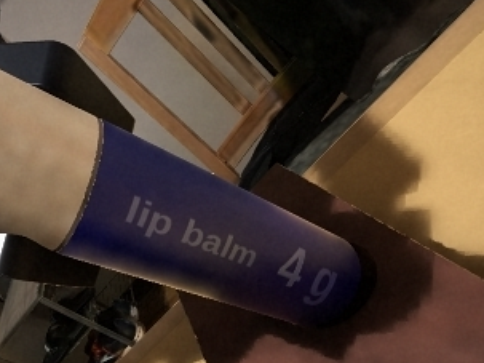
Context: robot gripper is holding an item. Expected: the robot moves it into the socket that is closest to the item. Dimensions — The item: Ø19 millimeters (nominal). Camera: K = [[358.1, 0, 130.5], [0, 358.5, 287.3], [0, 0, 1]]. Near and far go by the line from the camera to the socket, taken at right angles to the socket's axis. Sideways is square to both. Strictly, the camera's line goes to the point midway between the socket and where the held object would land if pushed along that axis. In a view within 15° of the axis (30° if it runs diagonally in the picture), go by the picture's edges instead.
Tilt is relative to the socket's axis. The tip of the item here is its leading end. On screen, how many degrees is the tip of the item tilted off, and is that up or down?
12°, up
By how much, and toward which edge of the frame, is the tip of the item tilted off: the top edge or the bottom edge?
12° toward the top edge
